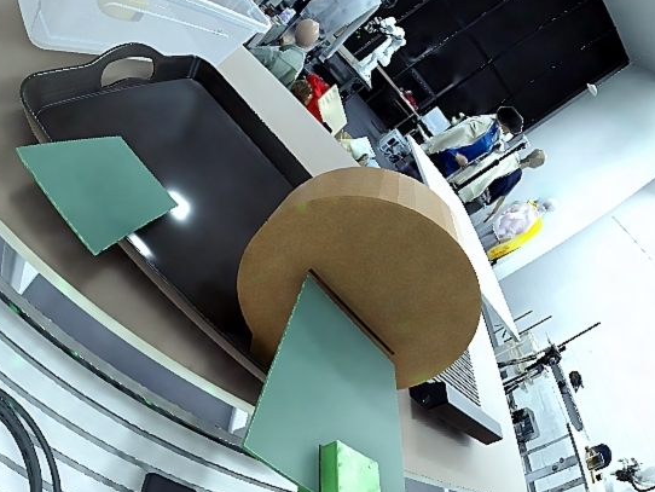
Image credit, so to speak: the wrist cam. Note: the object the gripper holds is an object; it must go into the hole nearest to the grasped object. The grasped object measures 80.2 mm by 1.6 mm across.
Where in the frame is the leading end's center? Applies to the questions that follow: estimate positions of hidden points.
(352, 323)

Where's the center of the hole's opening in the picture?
(354, 315)

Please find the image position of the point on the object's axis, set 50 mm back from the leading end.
(348, 377)

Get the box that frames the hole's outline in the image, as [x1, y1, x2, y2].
[308, 268, 395, 355]

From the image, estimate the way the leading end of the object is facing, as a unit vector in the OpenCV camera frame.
[0.04, -0.32, 0.95]

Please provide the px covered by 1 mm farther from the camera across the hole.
1.2

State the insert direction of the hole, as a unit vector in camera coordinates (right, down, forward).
[0.15, -0.47, 0.87]

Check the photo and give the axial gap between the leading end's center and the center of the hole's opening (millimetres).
8.0 mm

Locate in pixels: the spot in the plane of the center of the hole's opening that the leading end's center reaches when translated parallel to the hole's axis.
(354, 315)

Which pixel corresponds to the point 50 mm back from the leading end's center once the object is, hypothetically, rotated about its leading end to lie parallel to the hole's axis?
(338, 389)

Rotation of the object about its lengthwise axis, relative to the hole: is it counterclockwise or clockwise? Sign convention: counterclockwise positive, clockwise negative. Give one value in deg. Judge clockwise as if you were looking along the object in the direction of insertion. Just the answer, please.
0.7

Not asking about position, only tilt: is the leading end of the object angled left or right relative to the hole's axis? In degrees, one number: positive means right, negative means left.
-4.1

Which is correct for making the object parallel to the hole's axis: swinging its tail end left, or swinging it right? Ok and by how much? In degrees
Left, 4.1 degrees

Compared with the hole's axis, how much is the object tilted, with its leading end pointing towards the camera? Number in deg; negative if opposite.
-10.7

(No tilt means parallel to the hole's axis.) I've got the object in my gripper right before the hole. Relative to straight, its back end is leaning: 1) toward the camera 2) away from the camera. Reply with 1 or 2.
1

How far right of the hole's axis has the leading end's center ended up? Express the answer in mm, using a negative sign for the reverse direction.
-0.1
